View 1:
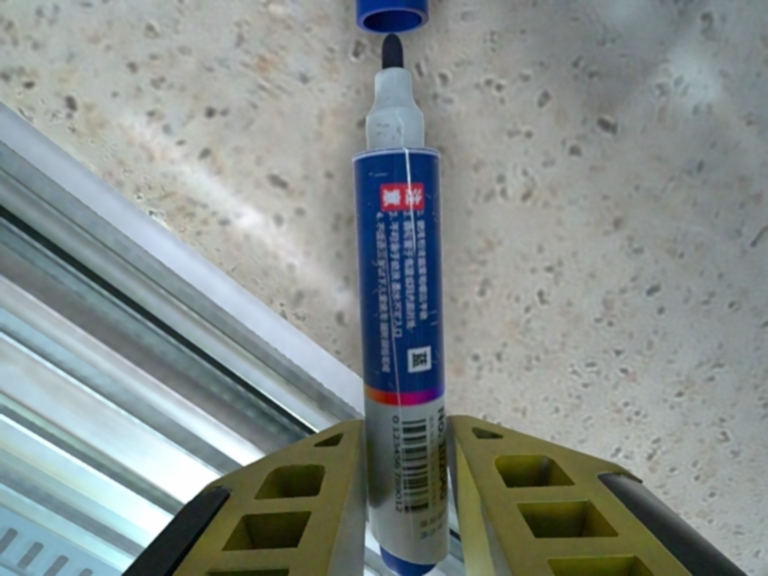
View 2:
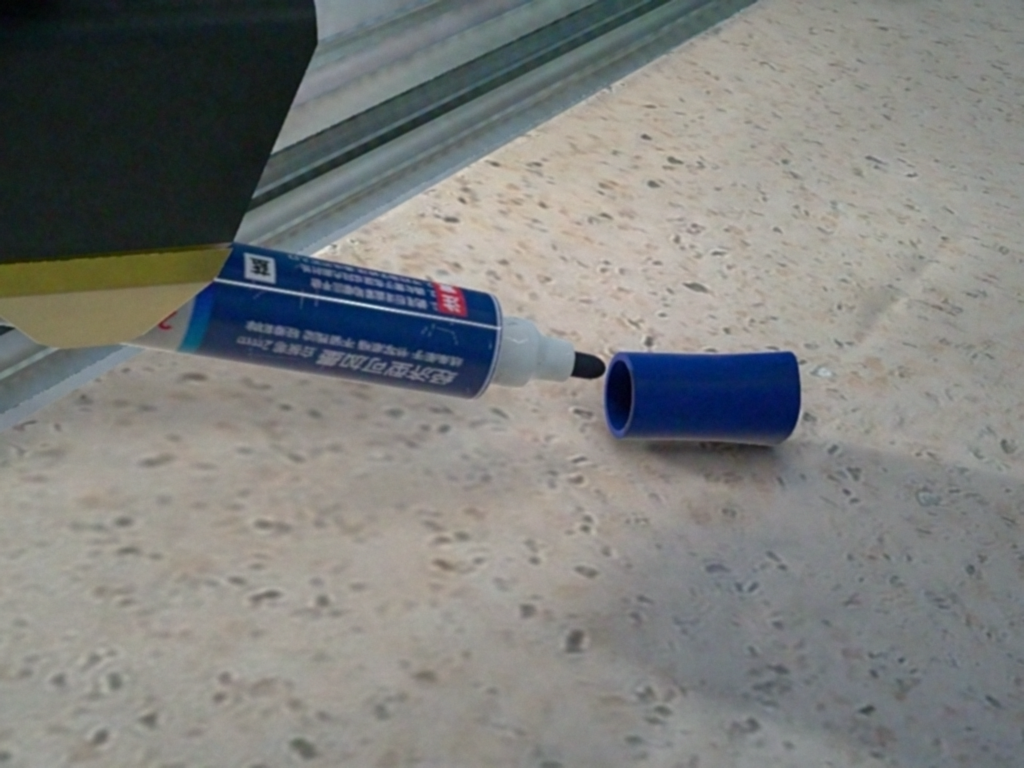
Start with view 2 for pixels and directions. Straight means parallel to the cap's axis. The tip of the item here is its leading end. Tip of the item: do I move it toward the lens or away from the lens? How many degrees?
Toward the lens, 6°
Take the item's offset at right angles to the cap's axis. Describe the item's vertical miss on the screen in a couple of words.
Too far up
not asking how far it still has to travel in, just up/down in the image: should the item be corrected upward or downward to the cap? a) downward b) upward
a
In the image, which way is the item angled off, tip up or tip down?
Tip down
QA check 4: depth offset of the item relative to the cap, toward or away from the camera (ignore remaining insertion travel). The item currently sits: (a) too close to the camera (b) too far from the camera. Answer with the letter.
a
